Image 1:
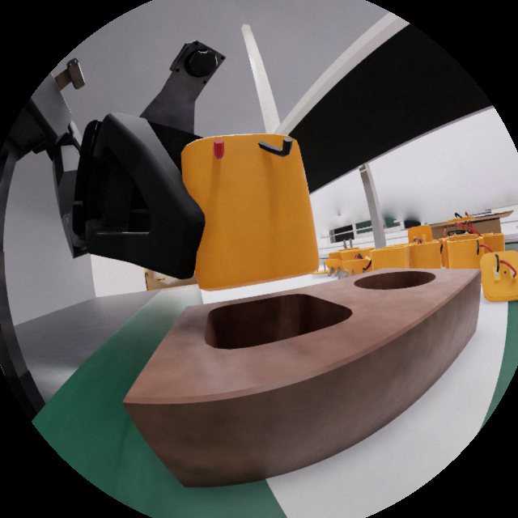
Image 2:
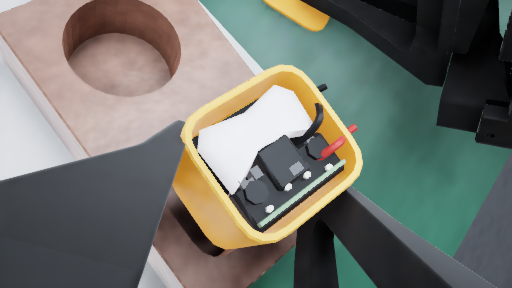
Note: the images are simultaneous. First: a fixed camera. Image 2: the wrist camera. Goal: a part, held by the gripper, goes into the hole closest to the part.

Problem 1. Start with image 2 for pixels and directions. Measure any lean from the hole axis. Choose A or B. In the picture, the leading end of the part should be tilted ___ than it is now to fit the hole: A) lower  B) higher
A
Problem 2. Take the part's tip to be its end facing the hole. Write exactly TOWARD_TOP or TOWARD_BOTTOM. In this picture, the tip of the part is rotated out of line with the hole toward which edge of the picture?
TOWARD_TOP
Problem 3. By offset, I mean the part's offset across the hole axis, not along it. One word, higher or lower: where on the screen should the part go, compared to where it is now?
higher
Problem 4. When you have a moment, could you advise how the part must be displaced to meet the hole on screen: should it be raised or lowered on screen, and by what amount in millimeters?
Raised, 3.0 mm
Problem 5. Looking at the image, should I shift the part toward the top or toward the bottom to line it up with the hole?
Shift it toward the top of the image.
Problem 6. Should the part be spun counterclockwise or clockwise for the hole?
Counterclockwise
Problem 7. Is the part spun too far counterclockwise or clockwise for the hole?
Clockwise
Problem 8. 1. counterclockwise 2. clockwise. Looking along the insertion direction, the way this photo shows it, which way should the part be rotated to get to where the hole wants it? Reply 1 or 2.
1
